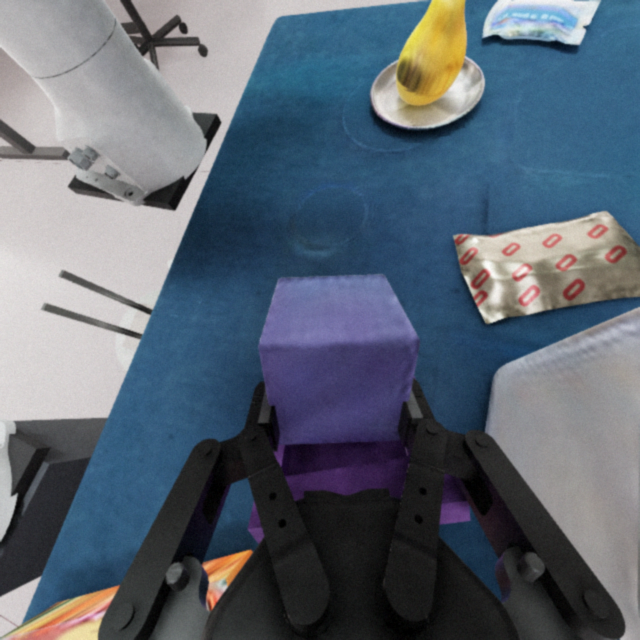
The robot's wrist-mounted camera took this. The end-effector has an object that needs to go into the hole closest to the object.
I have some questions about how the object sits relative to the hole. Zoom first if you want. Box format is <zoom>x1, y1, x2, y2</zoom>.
<zoom>210, 240, 510, 540</zoom>
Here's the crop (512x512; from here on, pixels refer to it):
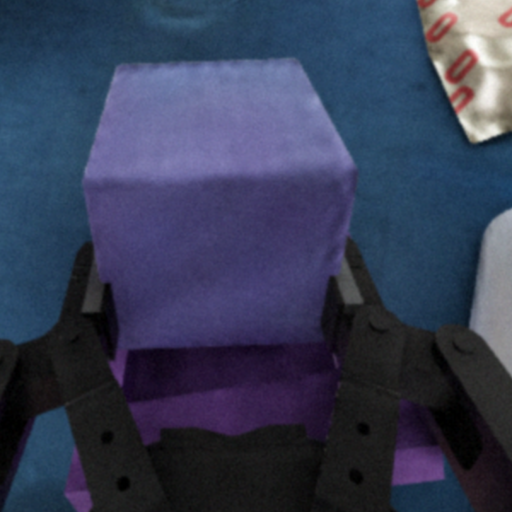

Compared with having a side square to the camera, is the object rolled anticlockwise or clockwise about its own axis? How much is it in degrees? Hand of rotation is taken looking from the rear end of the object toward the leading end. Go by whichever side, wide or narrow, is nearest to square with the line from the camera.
Anticlockwise, 3°

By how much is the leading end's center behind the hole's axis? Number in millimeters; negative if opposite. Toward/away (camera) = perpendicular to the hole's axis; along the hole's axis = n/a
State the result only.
5

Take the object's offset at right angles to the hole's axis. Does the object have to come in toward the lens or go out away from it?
in

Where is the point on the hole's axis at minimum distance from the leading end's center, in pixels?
(211,273)

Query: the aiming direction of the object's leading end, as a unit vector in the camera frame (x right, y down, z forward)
[0.03, 0.85, 0.53]

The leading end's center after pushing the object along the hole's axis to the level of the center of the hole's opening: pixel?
(220,288)

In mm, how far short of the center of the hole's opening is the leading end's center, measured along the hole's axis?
14 mm

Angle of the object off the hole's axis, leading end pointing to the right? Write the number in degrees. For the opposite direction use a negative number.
-13

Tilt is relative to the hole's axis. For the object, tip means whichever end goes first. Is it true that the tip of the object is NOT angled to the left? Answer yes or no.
no

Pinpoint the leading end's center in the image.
(212,263)

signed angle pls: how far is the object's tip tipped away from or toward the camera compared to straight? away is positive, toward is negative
+8°

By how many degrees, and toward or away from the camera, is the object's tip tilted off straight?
8 degrees, away from the camera.

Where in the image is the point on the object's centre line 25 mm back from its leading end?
(212,215)

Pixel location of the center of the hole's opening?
(220,298)
